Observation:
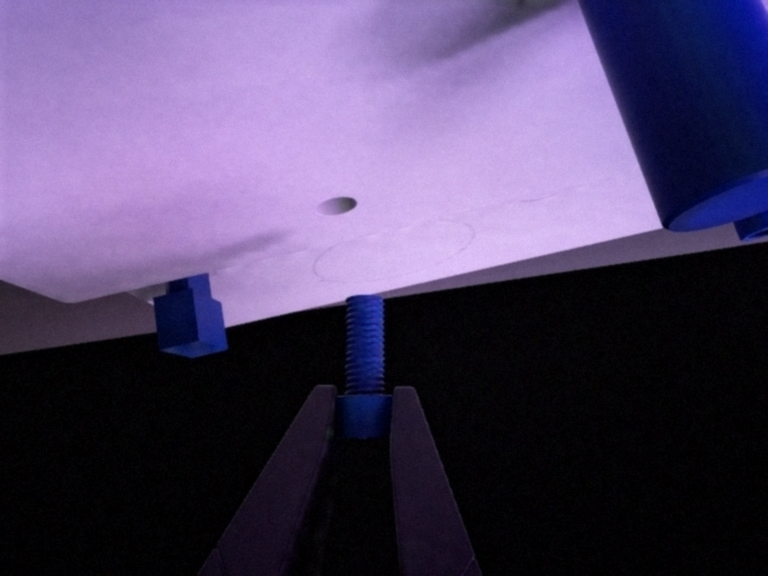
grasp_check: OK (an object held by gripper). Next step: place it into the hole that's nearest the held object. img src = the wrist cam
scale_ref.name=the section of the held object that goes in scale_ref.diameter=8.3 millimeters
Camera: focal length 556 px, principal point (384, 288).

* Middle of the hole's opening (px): (336, 207)
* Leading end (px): (364, 299)
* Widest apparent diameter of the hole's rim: 41 px
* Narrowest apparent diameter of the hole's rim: 17 px
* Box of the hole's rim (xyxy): [316, 197, 356, 216]
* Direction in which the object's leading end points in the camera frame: [-0.02, -0.97, 0.26]
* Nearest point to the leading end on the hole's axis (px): (356, 300)
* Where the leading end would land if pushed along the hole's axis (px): (344, 206)

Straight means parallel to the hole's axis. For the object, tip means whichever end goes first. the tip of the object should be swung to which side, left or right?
left
